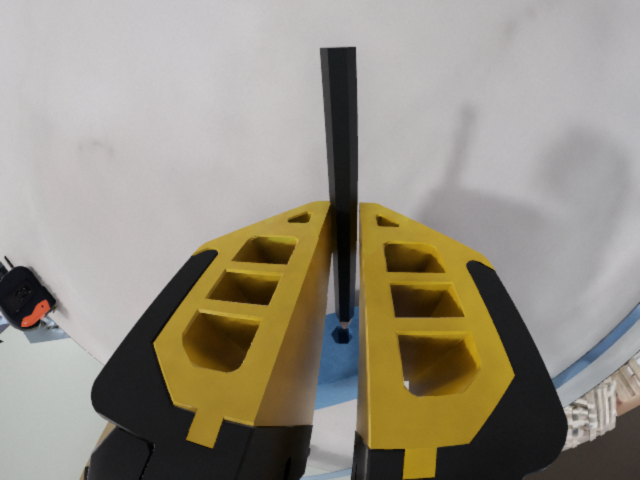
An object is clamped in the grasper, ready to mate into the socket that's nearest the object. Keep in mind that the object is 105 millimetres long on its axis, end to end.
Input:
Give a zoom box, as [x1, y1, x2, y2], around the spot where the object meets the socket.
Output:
[290, 280, 390, 380]
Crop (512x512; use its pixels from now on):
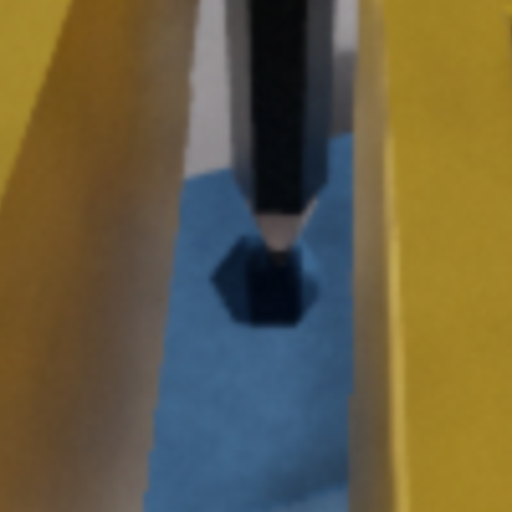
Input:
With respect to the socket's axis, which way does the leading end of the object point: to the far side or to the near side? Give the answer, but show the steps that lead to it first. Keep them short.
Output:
If it were straight, the object would be seen about 26° from end-on
It's seen about 30° from end-on
Its tail end leans 30 - 26 = 4° to the far side, so its leading end points to the near side
Final answer: near side
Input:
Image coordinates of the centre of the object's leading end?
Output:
(279, 262)
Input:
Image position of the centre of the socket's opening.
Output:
(269, 279)
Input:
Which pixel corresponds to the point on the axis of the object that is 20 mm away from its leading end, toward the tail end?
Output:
(280, 128)
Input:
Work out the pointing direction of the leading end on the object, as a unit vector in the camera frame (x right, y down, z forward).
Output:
[0.07, 0.75, 0.66]
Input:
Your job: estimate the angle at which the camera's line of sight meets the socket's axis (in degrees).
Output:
26
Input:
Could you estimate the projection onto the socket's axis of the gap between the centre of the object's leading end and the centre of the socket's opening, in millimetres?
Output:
2.4
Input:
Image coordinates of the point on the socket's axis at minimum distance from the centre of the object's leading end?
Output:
(268, 267)
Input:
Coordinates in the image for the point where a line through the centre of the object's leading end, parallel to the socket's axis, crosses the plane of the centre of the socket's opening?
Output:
(280, 274)
